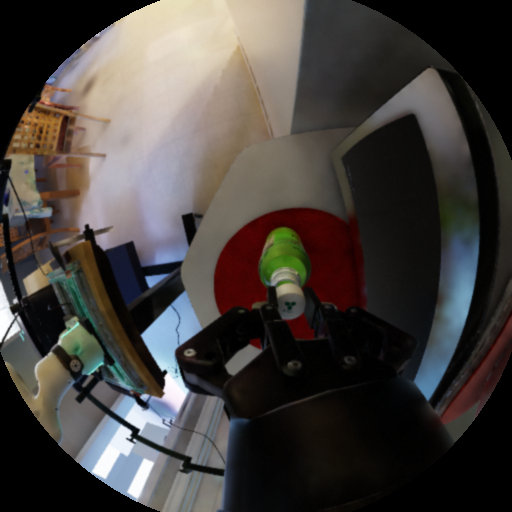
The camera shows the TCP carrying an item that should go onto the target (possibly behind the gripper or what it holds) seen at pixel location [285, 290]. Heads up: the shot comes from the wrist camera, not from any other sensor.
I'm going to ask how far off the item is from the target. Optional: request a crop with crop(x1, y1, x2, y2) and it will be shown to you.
crop(230, 240, 330, 340)
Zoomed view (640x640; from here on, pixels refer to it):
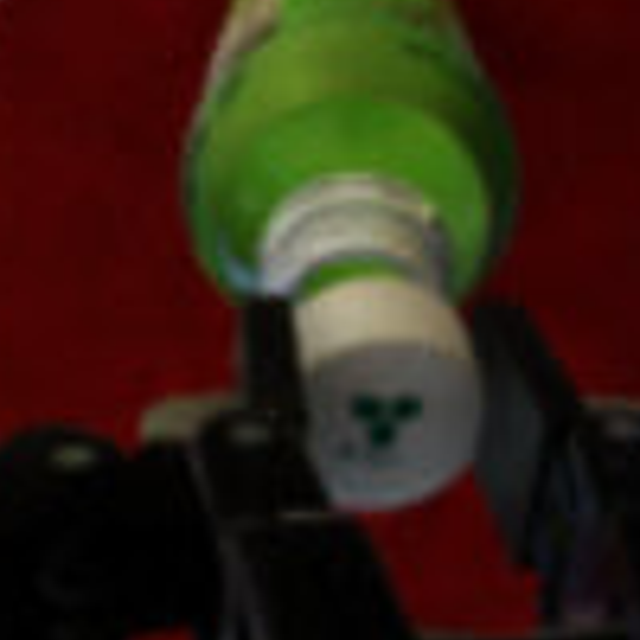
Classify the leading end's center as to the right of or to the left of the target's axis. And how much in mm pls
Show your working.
Leading end at (368, 362), target at (358, 323)
Gap along the axis ≈ 3.5 mm
Pushed straight on, it lands at (367, 350)
Its miss has a component of 8.1 px to the right
Scale that way ≈ 6.64 px/mm
Offset = 8.1 / 6.64 = 1.2 mm
=> 1.2 mm right
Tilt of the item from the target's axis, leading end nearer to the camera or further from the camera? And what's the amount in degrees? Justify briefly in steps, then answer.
Leading end at (368, 362)
10 mm back along its center line: (376, 399)
If it were straight, that would be at (370, 396)
The difference has a component of 4.2 px further from the camera
At about 6.04 px/mm, that's 4.2 / 6.04 = 0.7 mm
Its tail end leans asin(0.7 / 10) = 4° that way, so its leading end points nearer to the camera
=> 4° nearer
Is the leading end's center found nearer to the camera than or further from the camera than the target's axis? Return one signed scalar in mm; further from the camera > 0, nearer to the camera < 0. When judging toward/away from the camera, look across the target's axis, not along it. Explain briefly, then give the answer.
Leading end at (368, 362), target at (358, 323)
Gap along the axis ≈ 3.5 mm
Pushed straight on, it lands at (367, 350)
Its miss has a component of 28.3 px further from the camera
Scale that way ≈ 5.86 px/mm
Offset = 28.3 / 5.86 = 4.8 mm
=> 4.8
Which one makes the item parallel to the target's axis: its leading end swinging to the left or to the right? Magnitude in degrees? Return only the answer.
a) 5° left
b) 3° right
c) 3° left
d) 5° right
d
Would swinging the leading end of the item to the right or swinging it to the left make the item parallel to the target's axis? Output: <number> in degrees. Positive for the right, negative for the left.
5
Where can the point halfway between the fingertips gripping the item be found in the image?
(374, 363)
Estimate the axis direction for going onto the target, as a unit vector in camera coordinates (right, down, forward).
[0.12, -0.29, 0.95]
